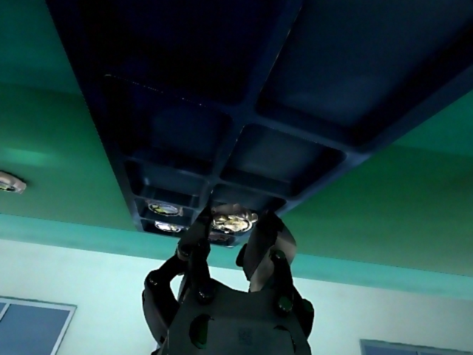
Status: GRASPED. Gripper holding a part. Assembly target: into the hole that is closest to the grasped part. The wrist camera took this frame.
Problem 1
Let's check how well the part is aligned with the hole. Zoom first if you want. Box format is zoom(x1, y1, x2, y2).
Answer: zoom(160, 90, 340, 270)
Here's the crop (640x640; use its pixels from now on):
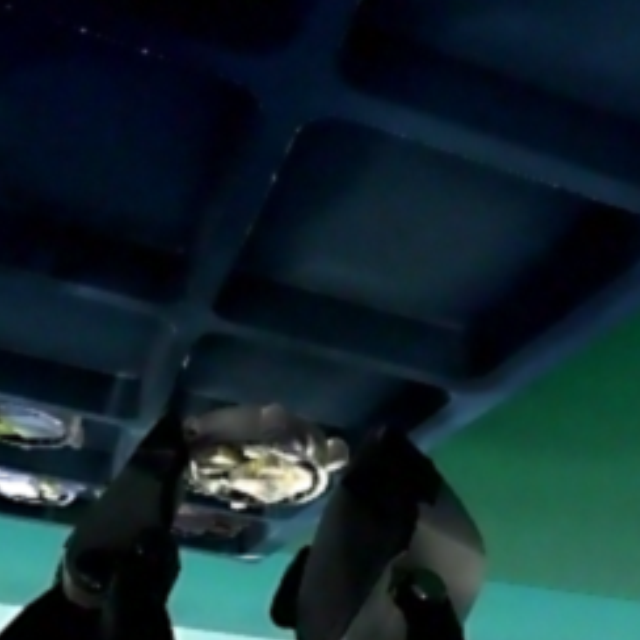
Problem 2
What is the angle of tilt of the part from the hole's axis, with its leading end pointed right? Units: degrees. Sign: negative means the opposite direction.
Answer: 0
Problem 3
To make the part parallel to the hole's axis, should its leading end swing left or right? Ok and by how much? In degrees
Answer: 0°
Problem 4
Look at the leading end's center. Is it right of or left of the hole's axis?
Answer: Left
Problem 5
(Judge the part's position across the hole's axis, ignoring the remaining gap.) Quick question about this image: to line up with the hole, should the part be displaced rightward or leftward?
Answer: It should be displaced rightward.
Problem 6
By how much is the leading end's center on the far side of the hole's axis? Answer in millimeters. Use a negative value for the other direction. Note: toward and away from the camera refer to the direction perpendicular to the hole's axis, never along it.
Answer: -1.6
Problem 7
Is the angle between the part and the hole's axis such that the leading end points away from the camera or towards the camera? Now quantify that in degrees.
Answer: Away, 7°
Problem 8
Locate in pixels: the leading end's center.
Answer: (258, 440)
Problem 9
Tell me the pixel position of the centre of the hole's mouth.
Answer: (292, 411)
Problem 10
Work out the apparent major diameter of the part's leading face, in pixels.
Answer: 142 px
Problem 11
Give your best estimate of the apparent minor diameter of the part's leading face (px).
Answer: 70 px
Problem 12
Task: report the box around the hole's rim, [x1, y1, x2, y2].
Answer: [154, 327, 460, 471]
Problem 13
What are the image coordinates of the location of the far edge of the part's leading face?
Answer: (256, 473)
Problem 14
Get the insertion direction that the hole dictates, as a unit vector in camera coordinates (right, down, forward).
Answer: [0.10, -0.84, 0.53]
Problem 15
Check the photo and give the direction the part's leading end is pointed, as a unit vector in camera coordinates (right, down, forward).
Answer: [0.09, -0.77, 0.63]
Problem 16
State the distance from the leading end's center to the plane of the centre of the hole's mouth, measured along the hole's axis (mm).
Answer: 9.7 mm
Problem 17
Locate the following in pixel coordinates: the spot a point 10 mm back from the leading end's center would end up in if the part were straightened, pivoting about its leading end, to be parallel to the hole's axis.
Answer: (254, 478)
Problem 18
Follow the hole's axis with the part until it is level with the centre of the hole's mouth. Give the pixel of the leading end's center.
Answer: (263, 405)
